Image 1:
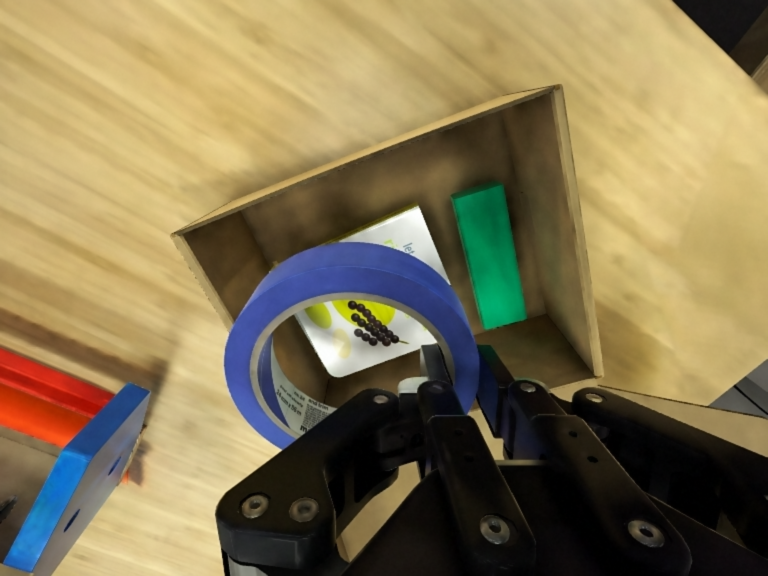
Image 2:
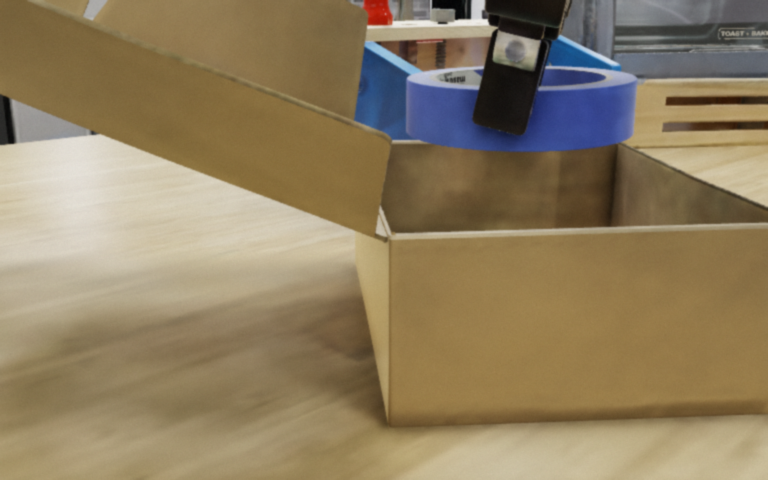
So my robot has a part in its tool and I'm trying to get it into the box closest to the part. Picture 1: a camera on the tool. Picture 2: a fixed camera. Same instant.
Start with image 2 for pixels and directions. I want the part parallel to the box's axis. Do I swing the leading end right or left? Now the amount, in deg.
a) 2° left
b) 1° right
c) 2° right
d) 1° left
a

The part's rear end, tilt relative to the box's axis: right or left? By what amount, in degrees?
2° left

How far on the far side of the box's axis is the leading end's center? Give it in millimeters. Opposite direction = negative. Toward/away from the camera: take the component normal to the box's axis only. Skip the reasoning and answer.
24.5
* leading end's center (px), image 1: (356, 347)
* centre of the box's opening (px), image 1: (407, 316)
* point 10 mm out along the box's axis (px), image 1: (408, 326)
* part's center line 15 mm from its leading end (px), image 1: (354, 367)
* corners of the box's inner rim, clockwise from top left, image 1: (178, 232), (547, 89), (597, 385), (317, 462)
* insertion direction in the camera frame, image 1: [0.00, -0.41, 0.91]
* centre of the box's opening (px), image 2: (527, 177)
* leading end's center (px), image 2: (517, 130)
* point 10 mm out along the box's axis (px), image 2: (528, 155)
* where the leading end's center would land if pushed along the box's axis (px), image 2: (515, 165)
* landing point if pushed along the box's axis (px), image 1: (358, 329)

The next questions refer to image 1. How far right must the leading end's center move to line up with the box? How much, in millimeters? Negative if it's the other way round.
24.0

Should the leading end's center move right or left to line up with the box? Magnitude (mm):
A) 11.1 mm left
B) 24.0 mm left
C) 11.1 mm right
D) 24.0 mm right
D

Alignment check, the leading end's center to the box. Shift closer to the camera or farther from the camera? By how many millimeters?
7.5 mm closer

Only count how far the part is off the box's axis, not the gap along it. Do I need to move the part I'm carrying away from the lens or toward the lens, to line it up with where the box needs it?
I need to move it toward the lens.
